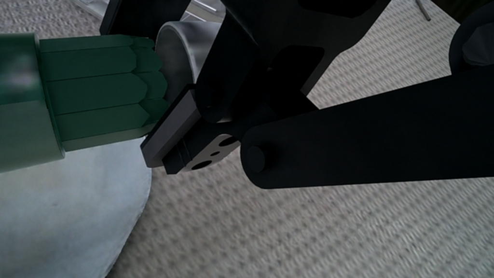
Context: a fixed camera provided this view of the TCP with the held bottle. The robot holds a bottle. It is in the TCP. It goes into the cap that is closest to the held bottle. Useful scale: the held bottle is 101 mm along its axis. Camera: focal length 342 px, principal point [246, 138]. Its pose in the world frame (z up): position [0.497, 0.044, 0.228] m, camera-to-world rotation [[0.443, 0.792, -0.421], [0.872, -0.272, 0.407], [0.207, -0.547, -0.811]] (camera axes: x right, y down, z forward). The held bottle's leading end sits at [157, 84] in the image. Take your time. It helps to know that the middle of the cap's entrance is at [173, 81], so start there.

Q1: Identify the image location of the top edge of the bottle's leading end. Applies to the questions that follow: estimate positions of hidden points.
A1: [149, 37]
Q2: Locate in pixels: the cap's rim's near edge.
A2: [193, 79]
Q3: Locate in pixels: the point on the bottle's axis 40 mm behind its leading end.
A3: [17, 102]
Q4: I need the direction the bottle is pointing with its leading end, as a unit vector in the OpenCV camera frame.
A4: [0.89, -0.19, 0.41]
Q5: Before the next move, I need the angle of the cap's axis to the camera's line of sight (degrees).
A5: 70.1 degrees
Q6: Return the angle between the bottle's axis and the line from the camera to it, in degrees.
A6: 78.4 degrees
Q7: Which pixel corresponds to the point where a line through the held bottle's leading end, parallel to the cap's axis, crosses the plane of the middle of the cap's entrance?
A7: [173, 81]
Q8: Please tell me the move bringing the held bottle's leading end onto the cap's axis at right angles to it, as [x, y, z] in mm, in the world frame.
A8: [0.1, 0.0, 0.2]
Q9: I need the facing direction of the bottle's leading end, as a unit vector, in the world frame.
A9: [0.07, 1.00, -0.04]
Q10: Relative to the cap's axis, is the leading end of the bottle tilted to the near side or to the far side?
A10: near side
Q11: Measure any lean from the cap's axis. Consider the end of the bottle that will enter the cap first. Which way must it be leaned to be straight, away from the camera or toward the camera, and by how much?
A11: Away from the camera, 5.8°
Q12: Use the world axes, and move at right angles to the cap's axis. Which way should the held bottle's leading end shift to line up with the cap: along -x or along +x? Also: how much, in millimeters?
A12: +x, 0.1 mm
